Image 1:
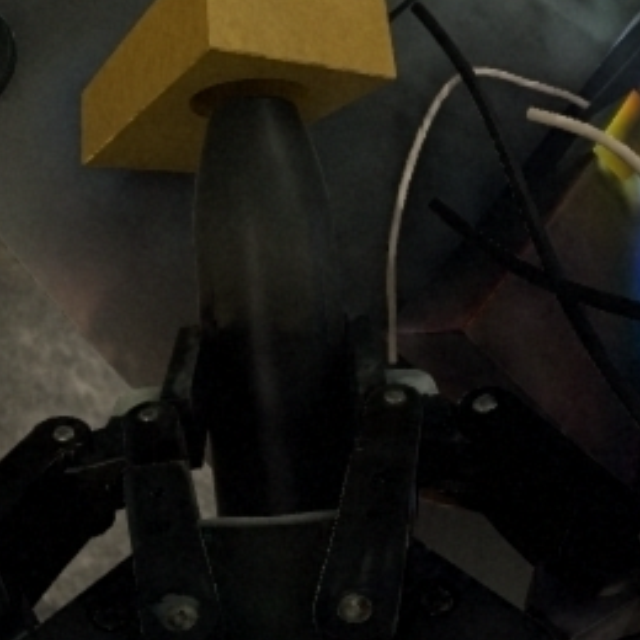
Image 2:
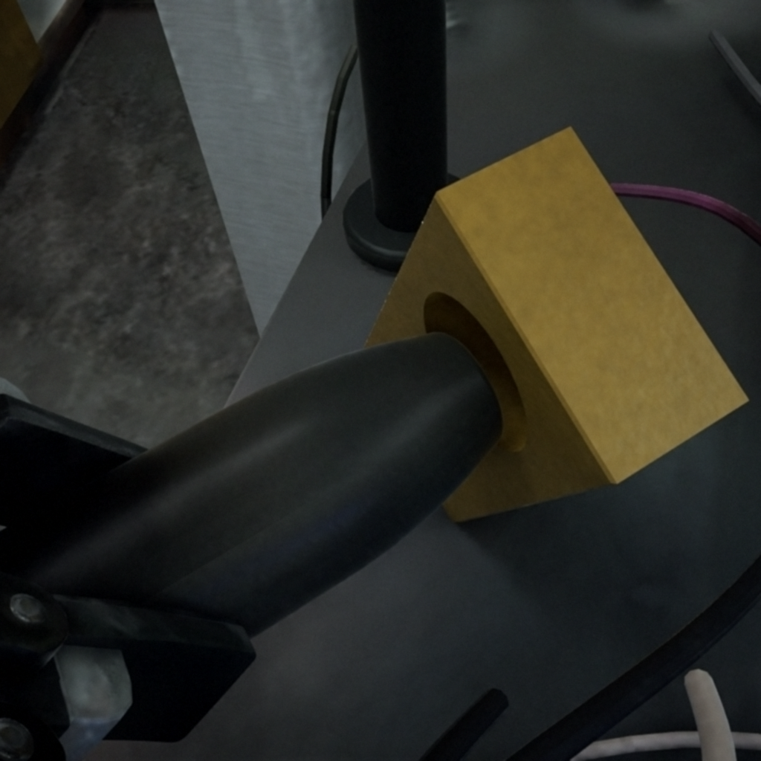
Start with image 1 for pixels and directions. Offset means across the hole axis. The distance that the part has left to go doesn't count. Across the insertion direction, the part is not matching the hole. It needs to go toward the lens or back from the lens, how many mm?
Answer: Toward the lens, 2.5 mm.
